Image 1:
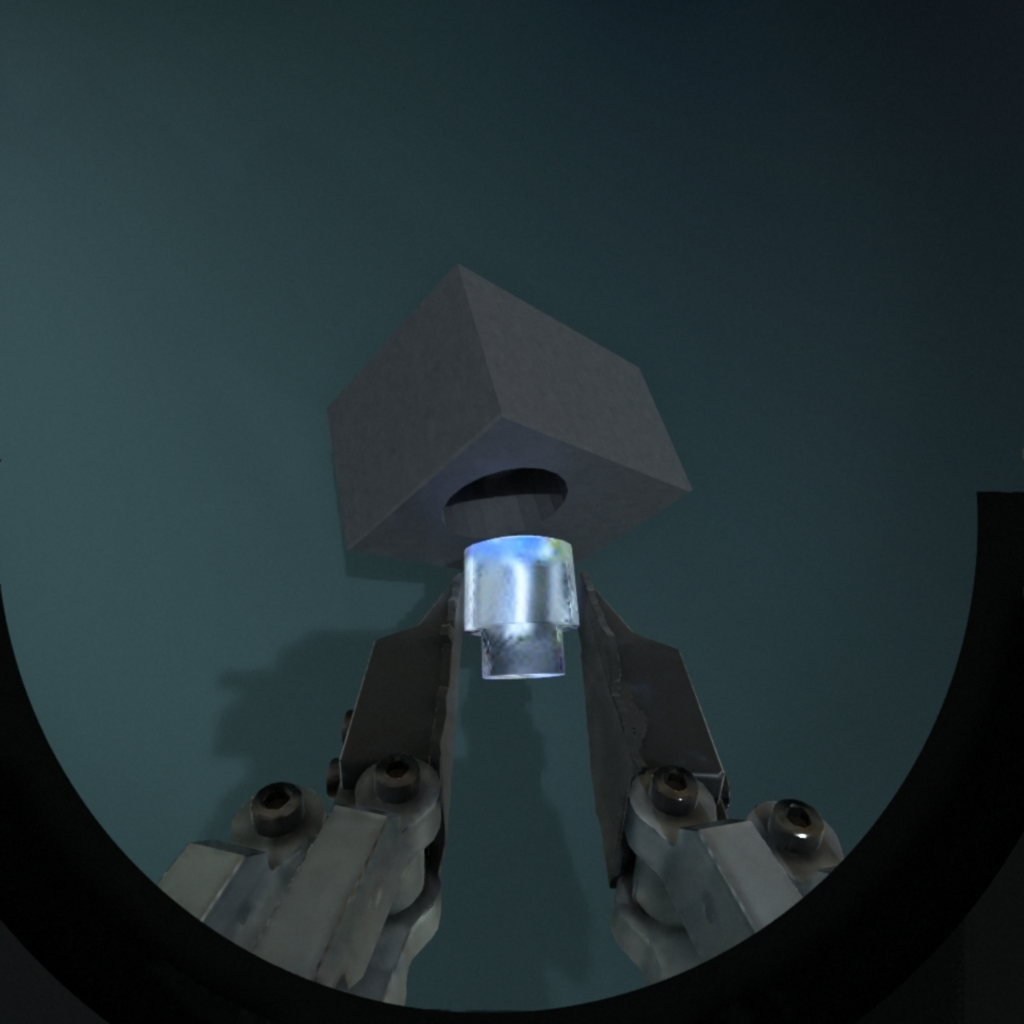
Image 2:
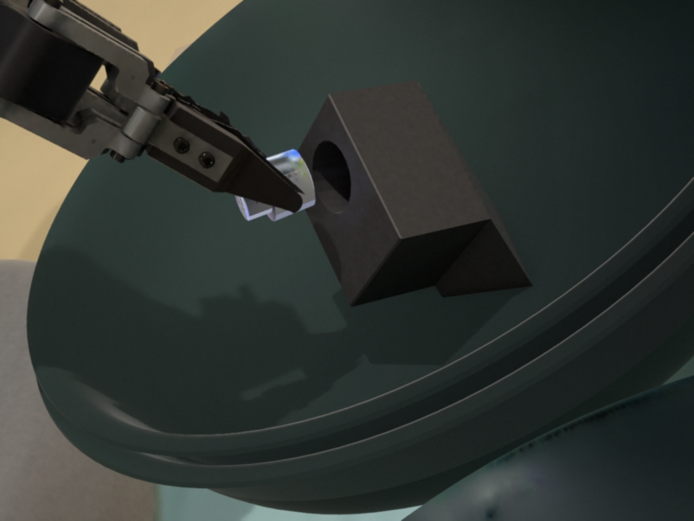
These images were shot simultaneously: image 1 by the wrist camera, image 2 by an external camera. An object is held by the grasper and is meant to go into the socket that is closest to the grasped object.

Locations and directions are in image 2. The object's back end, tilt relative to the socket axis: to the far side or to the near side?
Far side
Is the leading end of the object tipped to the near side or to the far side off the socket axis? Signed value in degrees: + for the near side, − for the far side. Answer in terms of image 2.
+14.5
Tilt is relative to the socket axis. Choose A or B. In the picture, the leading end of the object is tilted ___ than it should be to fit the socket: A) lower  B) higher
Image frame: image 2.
B
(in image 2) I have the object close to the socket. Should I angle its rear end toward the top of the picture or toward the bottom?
Top
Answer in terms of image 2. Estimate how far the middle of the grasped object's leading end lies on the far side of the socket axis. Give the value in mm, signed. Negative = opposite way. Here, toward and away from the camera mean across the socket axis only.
-1
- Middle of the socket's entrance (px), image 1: (505, 505)
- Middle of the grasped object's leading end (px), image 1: (517, 545)
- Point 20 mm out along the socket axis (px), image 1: (528, 589)
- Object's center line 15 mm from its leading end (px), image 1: (521, 619)
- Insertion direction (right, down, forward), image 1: [-0.24, -0.84, 0.48]
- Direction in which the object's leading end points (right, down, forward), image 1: [-0.05, -0.96, 0.28]
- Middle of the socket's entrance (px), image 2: (331, 177)
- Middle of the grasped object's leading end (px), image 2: (305, 176)
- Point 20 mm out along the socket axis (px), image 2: (284, 186)
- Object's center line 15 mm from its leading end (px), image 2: (268, 190)
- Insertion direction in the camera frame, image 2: [0.85, -0.20, 0.49]
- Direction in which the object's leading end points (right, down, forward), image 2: [0.90, -0.35, 0.25]
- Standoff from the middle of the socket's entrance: 11 mm
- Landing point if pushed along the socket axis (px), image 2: (330, 171)
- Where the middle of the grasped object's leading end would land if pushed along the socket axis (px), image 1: (505, 500)
